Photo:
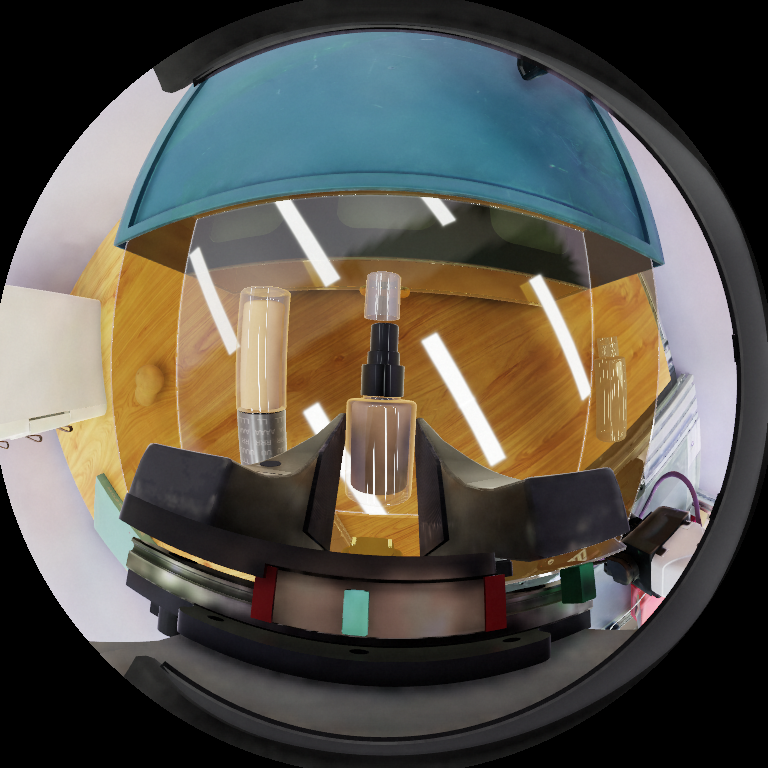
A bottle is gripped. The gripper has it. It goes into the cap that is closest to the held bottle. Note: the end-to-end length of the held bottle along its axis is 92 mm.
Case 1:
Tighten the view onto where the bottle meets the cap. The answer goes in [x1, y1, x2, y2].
[320, 300, 450, 430]
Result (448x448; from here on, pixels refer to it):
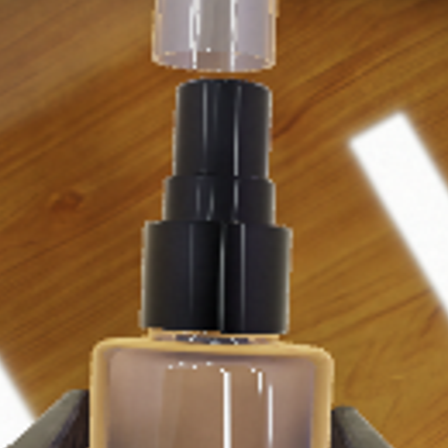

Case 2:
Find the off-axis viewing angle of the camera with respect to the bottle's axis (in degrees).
78

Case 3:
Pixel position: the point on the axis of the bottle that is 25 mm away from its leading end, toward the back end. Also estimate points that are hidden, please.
(217, 248)

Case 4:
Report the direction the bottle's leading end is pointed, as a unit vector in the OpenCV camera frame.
[0.04, -1.00, 0.00]

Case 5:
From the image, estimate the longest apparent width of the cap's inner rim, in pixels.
112

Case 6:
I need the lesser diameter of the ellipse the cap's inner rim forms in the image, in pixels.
19

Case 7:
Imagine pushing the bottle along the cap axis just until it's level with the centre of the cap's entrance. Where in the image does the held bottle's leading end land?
(225, 59)

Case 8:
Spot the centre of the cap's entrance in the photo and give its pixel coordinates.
(213, 61)

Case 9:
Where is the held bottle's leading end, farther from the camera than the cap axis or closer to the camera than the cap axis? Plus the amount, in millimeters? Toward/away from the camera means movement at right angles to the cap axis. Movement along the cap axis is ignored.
Unclear from this view: probably between 6.0 mm closer and 8.0 mm farther. A closer look or another angle would help.

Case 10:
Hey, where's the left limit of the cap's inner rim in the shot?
(157, 59)

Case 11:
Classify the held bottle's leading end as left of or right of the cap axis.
Right

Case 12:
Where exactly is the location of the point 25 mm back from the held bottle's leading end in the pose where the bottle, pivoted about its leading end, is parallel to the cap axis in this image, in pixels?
(217, 248)

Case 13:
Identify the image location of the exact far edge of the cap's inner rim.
(213, 70)

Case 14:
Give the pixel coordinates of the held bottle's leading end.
(223, 87)

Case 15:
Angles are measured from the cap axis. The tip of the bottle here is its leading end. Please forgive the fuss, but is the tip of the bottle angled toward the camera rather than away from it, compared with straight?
No

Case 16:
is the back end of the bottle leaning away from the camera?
no

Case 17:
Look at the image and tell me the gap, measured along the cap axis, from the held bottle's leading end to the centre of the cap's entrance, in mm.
4.4

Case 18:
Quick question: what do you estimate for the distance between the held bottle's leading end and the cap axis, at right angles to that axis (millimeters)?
3.0
